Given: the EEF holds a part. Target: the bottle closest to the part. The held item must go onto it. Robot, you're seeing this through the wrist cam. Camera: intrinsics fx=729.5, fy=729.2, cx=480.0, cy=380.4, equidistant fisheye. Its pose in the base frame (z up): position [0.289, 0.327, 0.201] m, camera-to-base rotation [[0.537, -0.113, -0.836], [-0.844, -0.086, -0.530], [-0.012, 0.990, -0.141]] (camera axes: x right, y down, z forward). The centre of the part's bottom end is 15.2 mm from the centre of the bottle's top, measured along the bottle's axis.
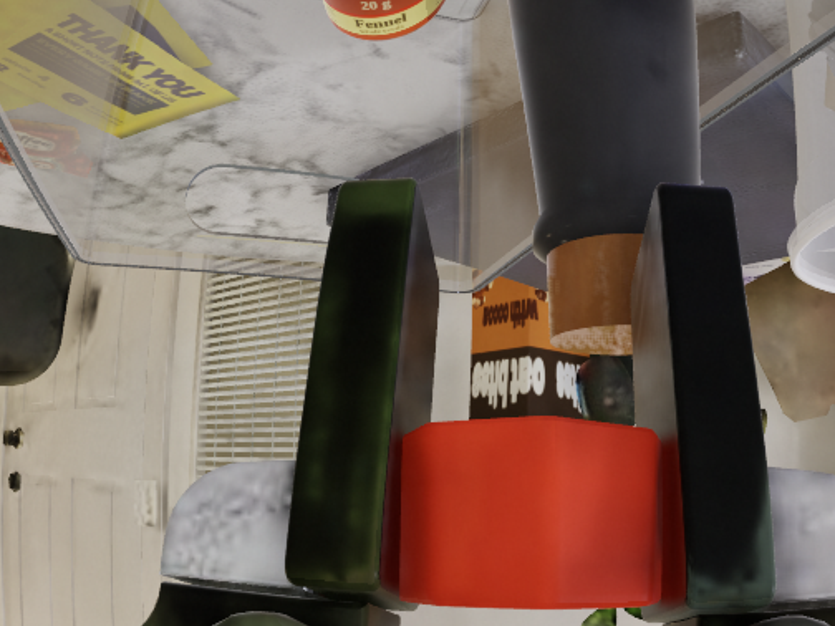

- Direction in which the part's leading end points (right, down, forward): [0.02, -0.96, 0.27]
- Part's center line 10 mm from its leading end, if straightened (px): [530, 558]
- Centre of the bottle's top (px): [625, 341]
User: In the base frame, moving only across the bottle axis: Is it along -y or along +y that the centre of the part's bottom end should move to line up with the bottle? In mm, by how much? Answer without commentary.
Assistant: 27.3 mm -y
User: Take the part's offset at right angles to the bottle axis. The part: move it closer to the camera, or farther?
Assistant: Farther
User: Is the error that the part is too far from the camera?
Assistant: No
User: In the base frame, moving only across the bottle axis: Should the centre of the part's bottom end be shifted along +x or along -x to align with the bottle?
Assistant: -x
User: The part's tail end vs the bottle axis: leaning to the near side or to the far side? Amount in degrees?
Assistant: 7 degrees to the near side
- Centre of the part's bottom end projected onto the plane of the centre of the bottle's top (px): [531, 280]
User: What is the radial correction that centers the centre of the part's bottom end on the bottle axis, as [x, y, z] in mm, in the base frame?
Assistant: [-16.0, -27.3, 0.0]
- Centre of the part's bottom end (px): [531, 445]
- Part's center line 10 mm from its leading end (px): [529, 558]
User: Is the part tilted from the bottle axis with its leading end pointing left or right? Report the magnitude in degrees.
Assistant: 0 degrees
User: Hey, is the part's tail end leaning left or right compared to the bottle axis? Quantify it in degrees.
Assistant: 0 degrees
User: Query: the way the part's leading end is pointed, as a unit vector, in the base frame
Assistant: [-0.10, -0.08, -0.99]
